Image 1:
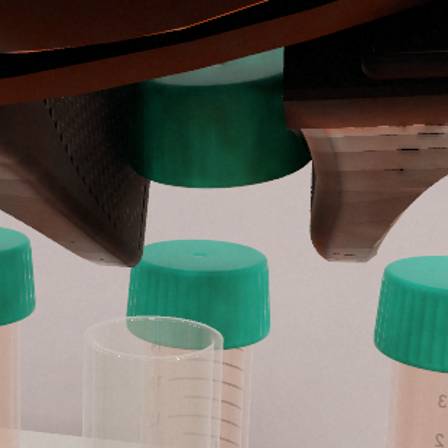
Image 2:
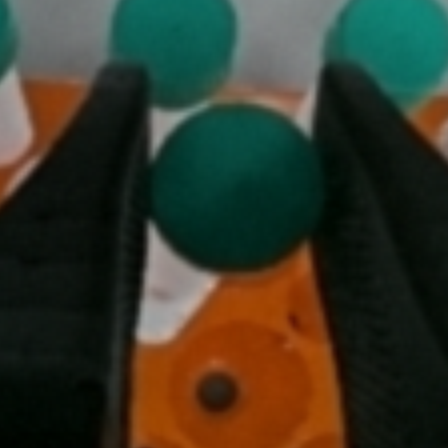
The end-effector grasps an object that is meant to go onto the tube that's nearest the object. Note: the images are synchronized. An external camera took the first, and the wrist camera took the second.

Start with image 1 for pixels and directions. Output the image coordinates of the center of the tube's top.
(153, 335)
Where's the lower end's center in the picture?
(221, 156)
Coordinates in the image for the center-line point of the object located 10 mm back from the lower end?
(216, 73)
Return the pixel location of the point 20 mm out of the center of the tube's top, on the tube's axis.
(156, 169)
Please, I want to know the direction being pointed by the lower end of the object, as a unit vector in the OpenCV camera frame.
[0.10, 0.93, 0.36]
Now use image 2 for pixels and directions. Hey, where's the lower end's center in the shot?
(233, 192)
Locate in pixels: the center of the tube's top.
(168, 250)
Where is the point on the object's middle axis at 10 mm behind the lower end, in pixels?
(237, 187)
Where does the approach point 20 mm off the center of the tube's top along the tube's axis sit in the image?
(176, 224)
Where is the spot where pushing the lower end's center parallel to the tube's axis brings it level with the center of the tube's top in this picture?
(216, 224)
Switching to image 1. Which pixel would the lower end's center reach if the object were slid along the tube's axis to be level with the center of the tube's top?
(215, 330)
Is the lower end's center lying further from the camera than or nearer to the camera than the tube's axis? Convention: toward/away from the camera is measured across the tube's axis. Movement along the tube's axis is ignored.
Further
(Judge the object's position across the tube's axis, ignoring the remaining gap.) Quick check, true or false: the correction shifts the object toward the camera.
True
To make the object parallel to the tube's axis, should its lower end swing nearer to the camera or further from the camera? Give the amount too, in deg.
Nearer, 9.3 degrees
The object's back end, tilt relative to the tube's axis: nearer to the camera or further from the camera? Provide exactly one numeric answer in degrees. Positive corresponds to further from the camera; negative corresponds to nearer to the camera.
-9.3
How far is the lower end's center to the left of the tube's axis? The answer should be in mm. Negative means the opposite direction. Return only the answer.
-7.4
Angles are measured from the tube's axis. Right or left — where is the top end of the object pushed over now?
It is pushed over to the left.
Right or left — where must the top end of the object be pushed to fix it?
It must be pushed to the right.
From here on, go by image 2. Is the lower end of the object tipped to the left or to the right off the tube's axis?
Right
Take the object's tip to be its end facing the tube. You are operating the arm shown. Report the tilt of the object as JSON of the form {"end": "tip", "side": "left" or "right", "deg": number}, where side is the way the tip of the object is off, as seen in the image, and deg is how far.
{"end": "tip", "side": "right", "deg": 3.6}
